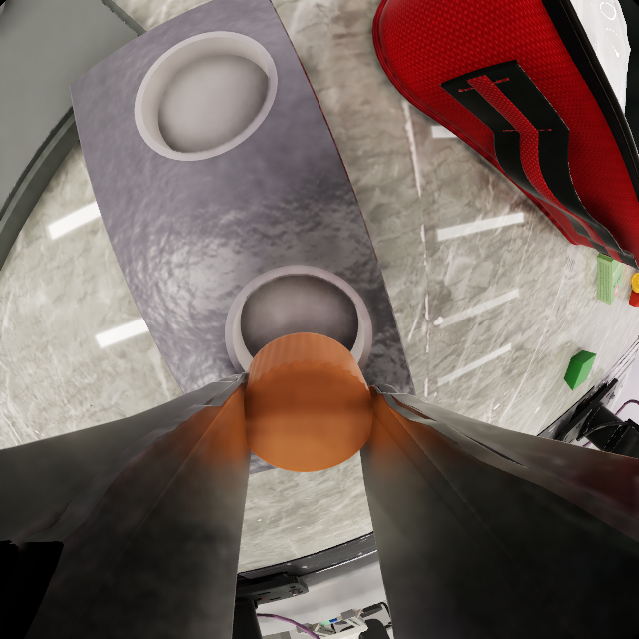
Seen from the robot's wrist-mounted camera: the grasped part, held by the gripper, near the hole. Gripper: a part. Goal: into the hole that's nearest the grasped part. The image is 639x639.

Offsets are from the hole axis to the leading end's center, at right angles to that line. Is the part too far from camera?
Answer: Yes

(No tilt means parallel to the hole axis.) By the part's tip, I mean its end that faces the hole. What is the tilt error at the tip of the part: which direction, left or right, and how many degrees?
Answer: Left, 3.1°

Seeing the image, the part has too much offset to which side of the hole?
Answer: The right

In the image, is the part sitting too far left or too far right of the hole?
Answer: Right

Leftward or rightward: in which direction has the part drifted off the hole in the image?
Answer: Rightward
